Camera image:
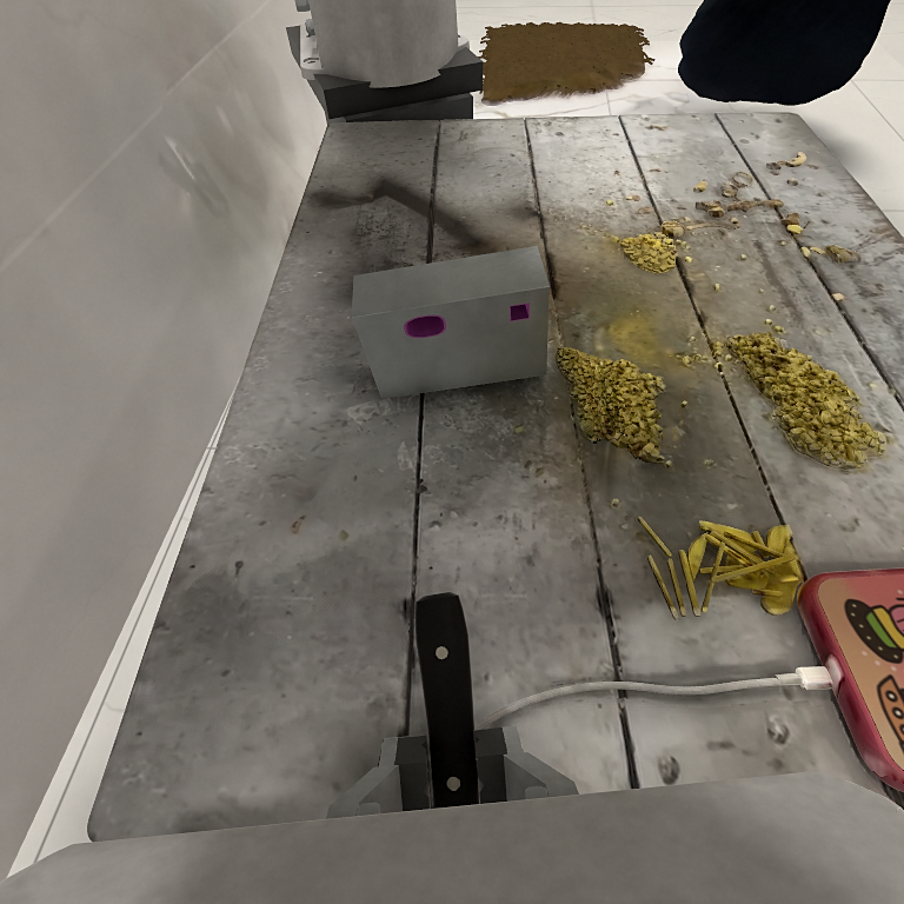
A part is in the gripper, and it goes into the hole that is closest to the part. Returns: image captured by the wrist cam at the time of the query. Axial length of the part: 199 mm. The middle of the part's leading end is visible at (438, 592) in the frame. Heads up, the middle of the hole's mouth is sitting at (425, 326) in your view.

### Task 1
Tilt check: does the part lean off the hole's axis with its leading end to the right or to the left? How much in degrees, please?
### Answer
0 degrees
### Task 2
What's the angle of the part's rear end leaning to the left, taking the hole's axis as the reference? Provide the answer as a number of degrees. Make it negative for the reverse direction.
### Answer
0
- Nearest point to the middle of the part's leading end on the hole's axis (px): (443, 588)
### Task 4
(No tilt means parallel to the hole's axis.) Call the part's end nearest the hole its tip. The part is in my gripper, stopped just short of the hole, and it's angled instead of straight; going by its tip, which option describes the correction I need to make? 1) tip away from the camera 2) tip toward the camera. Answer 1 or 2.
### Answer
1
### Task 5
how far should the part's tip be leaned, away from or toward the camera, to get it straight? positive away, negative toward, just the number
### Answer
+23°
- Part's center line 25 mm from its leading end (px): (444, 666)
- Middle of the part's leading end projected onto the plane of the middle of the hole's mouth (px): (421, 332)
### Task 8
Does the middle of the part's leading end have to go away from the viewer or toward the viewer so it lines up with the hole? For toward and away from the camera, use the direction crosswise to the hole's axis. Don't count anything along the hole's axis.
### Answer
Toward
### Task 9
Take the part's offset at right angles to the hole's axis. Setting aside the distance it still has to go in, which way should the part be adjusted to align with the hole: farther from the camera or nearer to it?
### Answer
Nearer
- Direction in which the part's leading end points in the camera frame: [-0.08, -0.97, 0.22]
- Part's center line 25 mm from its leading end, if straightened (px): (443, 666)
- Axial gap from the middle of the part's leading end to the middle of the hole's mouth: 138 mm
